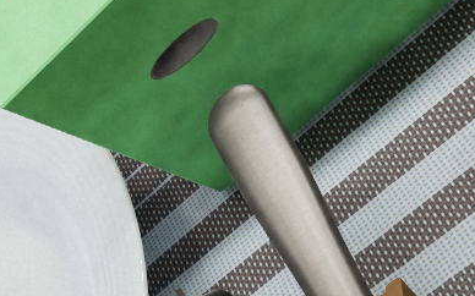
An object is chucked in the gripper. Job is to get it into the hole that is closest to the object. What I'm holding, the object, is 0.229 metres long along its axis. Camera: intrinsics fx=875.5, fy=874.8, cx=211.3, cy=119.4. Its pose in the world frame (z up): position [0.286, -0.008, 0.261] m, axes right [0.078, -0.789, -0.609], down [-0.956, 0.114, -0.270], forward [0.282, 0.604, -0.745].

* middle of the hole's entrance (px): x=183, y=49
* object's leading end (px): x=225, y=93
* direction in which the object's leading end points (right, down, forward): [-0.42, -0.79, 0.45]
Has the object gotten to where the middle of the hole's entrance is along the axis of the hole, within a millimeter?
no
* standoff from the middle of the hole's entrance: 16.8 mm
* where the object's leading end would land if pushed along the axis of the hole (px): x=202, y=49
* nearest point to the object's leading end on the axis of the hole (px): x=206, y=93
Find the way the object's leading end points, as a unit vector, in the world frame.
[0.85, 0.51, 0.14]
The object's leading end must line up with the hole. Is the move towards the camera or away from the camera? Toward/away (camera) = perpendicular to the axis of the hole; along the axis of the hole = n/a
towards
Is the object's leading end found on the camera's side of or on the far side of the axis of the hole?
far side
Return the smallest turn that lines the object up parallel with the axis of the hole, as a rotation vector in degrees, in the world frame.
[-4, 6, 3]
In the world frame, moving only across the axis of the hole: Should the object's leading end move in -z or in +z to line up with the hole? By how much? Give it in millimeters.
5.2 mm +z
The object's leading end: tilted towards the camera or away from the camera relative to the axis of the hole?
towards
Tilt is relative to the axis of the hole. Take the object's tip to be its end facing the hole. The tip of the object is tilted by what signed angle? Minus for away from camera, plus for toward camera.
+8°
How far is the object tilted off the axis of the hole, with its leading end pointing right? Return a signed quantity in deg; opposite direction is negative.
0
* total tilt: 8°
